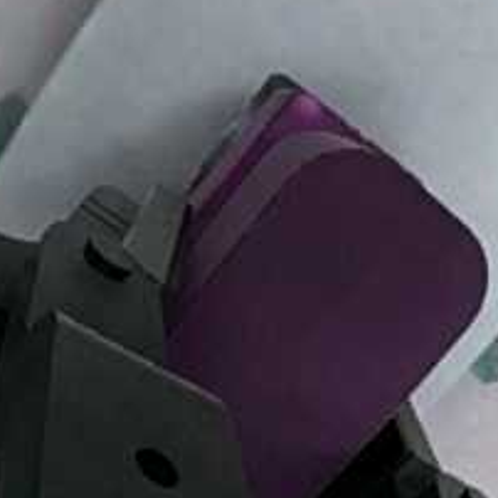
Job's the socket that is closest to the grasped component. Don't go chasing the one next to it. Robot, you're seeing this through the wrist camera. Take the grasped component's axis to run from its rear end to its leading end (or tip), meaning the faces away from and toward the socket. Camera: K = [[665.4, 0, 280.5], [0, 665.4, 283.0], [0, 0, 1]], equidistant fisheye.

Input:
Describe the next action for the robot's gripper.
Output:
Tilt the grasped component's rear end 7° to the left and 2° away from the viewer, pivoting on its leading end. Then push it straight in.
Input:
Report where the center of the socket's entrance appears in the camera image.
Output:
(243, 270)
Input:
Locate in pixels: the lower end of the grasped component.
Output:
(239, 290)
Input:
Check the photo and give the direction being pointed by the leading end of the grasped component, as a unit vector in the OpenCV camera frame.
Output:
[-0.13, -0.31, 0.94]
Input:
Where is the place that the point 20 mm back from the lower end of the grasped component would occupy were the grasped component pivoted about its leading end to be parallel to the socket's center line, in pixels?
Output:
(230, 336)
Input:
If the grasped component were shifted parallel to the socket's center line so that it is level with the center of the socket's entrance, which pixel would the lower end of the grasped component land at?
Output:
(242, 273)
